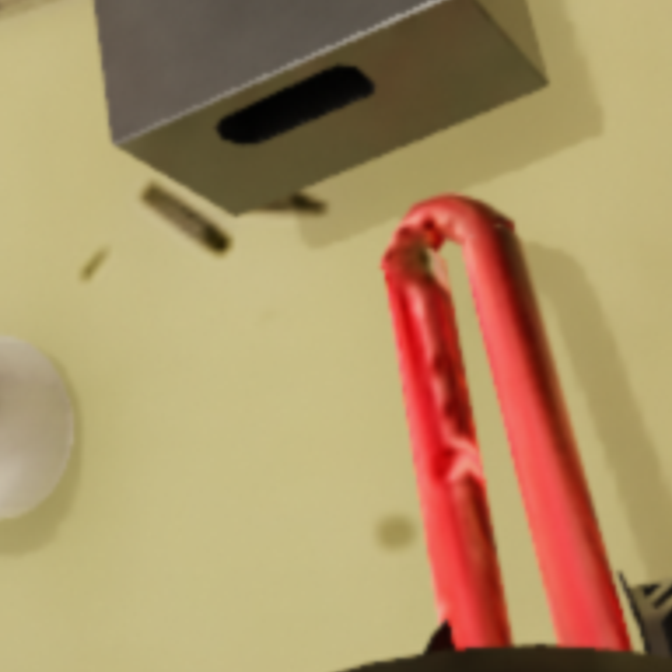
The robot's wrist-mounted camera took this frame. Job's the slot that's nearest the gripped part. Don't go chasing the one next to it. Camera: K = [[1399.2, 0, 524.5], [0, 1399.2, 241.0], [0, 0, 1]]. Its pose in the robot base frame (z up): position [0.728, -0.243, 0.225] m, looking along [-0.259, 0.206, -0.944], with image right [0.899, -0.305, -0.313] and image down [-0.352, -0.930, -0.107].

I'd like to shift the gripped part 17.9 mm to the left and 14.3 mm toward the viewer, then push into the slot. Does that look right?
No. Swing the gripped part's back end 3 degrees away from the viewer, pivoting on its leading end. Then make that move, and guide it straight in.

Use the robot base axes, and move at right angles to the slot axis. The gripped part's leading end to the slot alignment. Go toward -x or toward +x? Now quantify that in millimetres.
11.0 mm -x

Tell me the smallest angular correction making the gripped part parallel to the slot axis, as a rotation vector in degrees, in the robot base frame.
[3, 0, 0]

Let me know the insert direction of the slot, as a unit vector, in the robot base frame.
[0.00, 0.98, -0.22]
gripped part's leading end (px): (435, 198)
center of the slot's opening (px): (292, 107)
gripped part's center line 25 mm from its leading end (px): (465, 346)
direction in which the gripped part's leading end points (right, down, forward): [-0.20, -0.87, 0.45]
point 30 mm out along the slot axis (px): (327, 293)

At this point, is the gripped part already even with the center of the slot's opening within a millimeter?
no
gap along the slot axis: 11.9 mm
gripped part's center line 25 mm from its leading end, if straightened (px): (470, 348)
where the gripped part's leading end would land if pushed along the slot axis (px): (419, 131)
